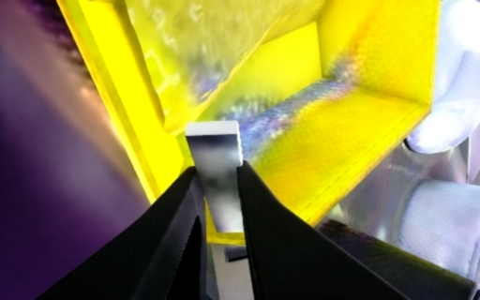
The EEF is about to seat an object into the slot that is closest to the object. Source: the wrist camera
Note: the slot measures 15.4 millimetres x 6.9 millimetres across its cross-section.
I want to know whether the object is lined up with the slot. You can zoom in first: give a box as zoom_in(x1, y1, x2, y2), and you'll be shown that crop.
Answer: zoom_in(180, 140, 320, 280)
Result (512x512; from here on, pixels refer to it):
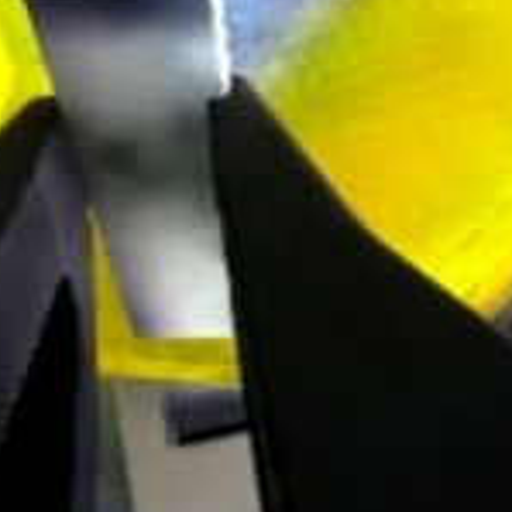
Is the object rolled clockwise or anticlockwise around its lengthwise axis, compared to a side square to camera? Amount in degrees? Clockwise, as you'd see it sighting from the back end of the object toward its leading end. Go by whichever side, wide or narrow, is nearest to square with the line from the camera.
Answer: clockwise, 13 degrees
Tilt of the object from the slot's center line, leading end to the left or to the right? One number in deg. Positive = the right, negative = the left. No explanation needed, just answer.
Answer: 2
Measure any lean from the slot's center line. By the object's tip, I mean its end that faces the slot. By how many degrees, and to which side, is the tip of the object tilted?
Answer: 2° to the right
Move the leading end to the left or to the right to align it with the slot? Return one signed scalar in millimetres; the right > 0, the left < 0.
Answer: 1.7
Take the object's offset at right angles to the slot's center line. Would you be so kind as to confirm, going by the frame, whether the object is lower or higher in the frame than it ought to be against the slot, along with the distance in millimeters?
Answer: Higher, 3.8 mm
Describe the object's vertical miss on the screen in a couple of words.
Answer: Too far up
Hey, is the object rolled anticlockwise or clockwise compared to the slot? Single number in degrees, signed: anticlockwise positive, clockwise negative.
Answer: -12
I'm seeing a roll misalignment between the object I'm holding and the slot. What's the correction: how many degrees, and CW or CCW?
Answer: 12° CCW
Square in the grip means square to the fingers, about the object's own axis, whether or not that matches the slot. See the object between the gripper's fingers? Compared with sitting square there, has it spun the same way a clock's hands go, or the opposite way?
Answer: It has spun the same way as a clock's hands, by 6°.
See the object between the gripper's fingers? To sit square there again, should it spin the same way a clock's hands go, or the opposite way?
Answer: It should spin the opposite way to a clock's hands, by 6°.
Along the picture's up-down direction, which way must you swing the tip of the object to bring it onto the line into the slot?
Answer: Upward
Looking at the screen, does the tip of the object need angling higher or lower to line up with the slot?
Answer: Higher
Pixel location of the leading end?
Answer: (196, 317)
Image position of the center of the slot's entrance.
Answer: (223, 408)
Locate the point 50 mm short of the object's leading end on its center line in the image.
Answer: (128, 4)
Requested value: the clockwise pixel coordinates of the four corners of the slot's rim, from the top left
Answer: (158, 394), (276, 368), (288, 422), (168, 449)
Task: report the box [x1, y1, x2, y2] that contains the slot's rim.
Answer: [158, 368, 288, 449]
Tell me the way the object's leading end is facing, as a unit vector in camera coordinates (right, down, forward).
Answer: [0.08, 0.64, 0.77]
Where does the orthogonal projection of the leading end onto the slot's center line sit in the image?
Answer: (211, 354)
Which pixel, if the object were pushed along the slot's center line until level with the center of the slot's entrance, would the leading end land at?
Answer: (210, 377)
